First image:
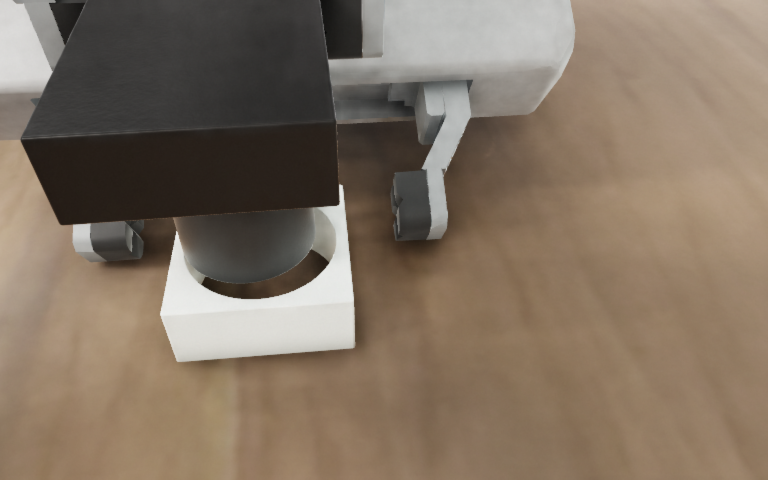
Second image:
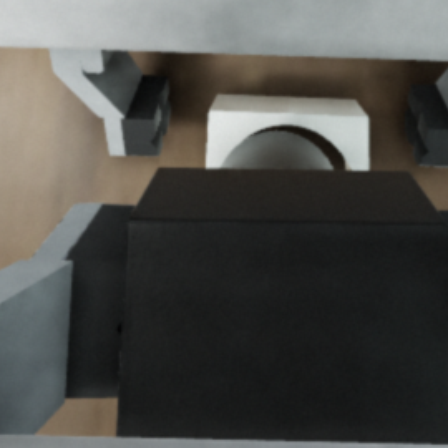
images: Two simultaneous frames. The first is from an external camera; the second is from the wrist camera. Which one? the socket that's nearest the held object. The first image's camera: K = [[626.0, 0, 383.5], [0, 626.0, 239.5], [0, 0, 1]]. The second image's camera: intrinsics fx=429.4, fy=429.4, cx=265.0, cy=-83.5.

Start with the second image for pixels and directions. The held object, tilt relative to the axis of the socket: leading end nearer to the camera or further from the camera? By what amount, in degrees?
nearer, 1°
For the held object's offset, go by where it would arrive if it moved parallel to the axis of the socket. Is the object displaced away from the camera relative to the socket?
No
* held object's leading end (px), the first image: (249,235)
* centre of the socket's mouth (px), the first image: (261,242)
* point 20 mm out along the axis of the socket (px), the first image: (251,184)
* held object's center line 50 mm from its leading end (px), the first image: (220,70)
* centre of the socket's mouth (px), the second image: (286,200)
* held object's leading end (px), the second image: (276,196)
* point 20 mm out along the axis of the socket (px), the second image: (289,242)
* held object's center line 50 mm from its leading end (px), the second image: (282,347)
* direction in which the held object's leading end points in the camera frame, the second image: [0.01, 0.14, 0.99]
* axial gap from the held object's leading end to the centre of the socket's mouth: 1.4 mm
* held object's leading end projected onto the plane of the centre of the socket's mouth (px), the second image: (276,194)
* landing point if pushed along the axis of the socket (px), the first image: (250,239)
